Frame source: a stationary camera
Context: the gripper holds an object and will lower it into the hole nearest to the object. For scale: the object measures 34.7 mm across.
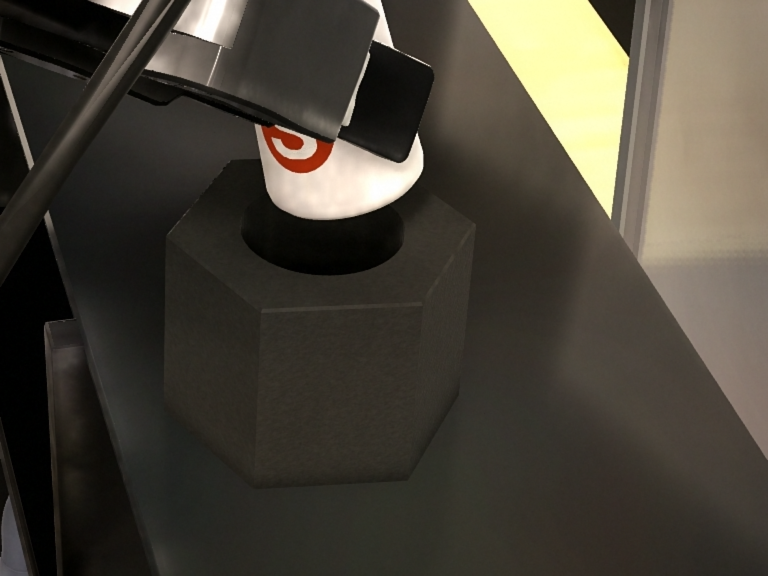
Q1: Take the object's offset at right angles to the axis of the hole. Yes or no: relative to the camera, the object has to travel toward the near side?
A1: Yes

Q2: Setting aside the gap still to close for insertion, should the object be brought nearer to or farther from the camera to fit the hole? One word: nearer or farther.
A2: nearer

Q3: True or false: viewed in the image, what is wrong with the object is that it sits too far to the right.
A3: True

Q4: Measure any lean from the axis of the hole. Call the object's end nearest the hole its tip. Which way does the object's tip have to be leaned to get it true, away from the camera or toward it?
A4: Away

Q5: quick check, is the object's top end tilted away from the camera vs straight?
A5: yes

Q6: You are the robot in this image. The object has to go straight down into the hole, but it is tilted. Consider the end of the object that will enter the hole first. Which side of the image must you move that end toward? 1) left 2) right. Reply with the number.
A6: 1

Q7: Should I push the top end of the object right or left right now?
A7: Right

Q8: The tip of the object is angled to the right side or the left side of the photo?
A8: It is angled to the right side.
